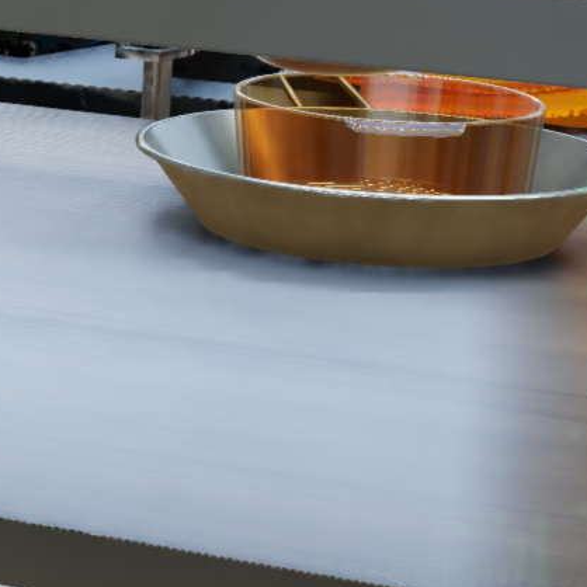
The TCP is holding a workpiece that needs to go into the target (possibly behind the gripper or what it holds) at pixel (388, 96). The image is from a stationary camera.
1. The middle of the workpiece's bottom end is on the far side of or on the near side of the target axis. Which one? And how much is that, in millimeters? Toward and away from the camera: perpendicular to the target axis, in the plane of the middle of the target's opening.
Hard to tell from this view: somewhere between 4 mm to the near side and 7 mm to the far side. I'd look again from closer, or from another side.

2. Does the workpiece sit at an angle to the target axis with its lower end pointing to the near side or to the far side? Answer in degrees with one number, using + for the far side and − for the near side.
7

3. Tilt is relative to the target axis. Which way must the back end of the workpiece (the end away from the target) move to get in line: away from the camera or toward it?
Away from the camera

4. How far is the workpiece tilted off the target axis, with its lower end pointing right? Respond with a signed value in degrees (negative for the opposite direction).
1

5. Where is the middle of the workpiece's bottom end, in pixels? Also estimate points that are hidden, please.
(340, 57)

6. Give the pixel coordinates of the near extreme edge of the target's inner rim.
(388, 120)

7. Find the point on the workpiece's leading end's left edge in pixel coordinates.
(254, 54)

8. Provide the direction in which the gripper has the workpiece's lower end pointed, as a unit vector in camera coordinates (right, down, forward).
[0.02, 0.97, 0.23]

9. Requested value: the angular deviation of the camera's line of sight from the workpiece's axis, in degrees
74 degrees

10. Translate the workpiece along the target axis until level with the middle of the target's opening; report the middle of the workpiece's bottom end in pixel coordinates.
(338, 92)

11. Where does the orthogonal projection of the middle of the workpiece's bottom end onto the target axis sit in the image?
(390, 60)

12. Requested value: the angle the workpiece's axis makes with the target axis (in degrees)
7 degrees
